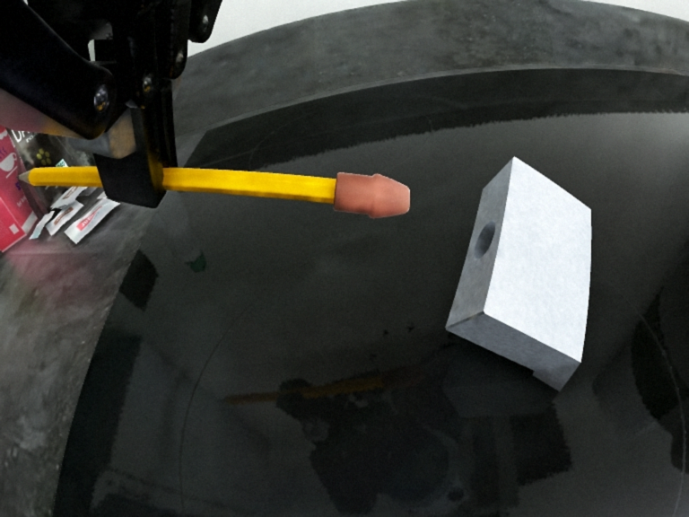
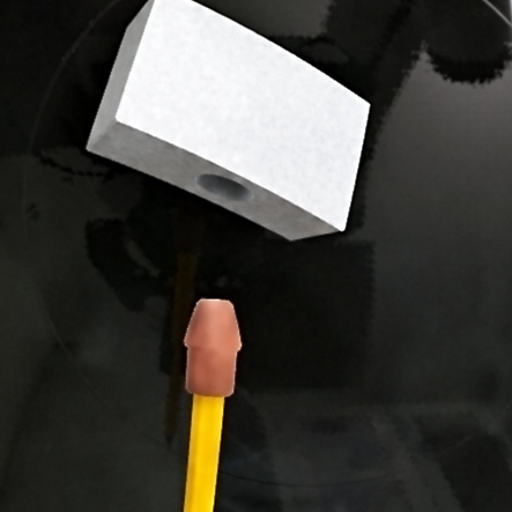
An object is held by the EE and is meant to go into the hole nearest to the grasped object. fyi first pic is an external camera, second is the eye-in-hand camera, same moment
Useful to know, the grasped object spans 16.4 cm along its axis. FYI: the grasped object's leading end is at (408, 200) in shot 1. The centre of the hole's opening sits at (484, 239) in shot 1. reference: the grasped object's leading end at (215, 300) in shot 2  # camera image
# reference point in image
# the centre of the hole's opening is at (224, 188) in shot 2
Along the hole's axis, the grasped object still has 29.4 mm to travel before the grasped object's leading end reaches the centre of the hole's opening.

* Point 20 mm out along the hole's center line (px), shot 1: (433, 212)
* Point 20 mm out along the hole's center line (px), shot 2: (204, 259)
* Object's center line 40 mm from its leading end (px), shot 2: (203, 460)
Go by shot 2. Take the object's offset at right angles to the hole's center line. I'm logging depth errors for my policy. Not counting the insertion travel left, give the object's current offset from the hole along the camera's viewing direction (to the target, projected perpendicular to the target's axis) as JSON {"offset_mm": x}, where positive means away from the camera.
{"offset_mm": -2}
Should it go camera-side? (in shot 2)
No.
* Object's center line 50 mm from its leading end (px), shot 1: (246, 183)
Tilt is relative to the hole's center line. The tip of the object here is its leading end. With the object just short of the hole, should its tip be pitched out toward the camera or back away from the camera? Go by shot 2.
Back away from the camera
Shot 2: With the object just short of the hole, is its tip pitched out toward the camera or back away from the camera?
Out toward the camera
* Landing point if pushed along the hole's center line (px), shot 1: (489, 243)
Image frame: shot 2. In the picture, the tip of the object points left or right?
left
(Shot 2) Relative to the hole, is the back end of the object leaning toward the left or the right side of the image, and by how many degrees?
Toward the right side, 13 degrees
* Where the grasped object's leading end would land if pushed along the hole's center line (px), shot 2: (245, 190)
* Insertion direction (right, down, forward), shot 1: [0.90, 0.44, 0.02]
